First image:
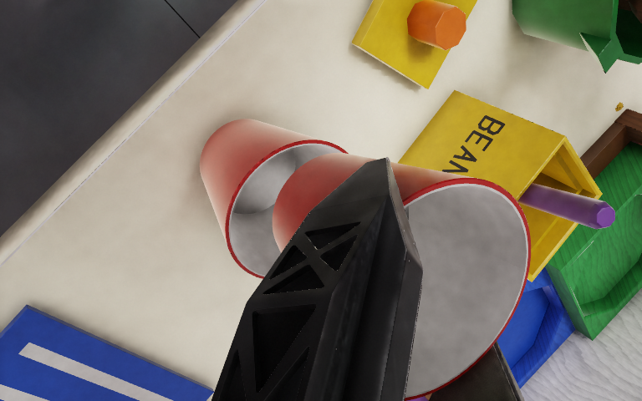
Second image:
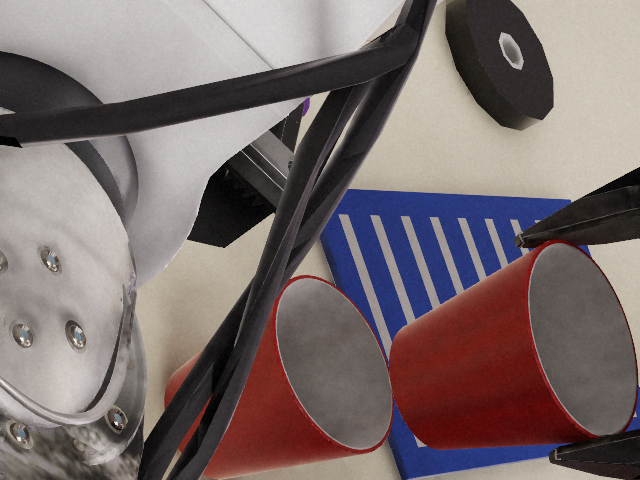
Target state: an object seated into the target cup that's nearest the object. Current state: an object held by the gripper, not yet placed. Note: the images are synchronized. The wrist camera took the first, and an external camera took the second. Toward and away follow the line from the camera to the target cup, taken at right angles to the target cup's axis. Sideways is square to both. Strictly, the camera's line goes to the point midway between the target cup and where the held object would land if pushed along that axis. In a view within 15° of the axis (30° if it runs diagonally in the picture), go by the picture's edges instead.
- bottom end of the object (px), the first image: (328, 211)
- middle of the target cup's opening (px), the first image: (298, 213)
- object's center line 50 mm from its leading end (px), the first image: (438, 296)
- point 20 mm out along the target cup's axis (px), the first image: (328, 241)
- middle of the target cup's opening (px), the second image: (335, 362)
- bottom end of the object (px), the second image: (427, 386)
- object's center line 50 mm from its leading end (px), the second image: (584, 339)
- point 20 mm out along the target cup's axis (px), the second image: (391, 337)
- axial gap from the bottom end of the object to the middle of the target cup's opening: 29.6 mm
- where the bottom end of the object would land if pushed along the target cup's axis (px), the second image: (342, 423)
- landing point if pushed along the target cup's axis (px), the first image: (281, 171)
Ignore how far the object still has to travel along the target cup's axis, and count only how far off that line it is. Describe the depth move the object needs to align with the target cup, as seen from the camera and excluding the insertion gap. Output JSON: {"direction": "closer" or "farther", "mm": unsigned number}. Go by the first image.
{"direction": "farther", "mm": 17.7}
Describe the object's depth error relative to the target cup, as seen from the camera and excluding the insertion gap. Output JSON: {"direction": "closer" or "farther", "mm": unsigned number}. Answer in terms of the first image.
{"direction": "closer", "mm": 17.7}
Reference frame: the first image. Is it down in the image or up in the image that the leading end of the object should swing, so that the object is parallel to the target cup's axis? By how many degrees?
up, 1.5°
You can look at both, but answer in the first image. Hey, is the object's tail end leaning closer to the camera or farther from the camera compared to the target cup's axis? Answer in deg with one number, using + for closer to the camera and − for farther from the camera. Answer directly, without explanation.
6.0
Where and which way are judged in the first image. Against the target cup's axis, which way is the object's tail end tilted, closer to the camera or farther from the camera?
closer
